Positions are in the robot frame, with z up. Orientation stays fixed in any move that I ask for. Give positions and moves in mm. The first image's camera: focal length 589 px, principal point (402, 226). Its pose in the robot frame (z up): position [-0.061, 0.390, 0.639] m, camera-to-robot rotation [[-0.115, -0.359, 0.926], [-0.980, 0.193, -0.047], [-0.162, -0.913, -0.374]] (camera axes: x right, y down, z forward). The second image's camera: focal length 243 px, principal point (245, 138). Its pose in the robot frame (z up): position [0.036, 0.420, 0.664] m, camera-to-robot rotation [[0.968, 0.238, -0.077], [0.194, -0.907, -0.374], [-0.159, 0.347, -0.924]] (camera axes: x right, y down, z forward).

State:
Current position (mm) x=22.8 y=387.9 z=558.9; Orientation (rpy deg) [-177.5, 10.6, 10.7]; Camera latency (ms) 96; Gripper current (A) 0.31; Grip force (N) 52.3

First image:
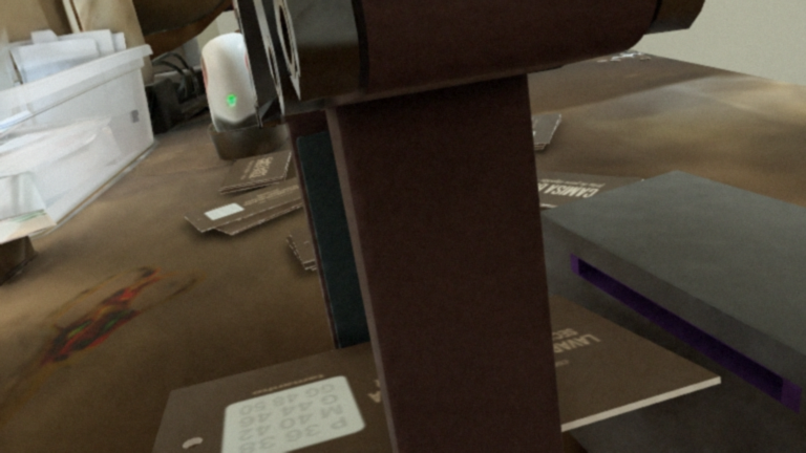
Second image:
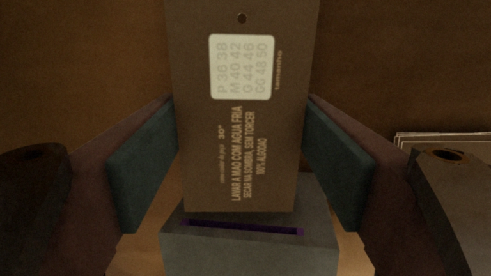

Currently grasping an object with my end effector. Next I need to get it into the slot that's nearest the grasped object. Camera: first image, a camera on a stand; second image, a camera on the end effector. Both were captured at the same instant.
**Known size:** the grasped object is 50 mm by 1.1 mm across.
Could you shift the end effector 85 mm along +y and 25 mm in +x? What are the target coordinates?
x=47.8 y=472.9 z=558.9
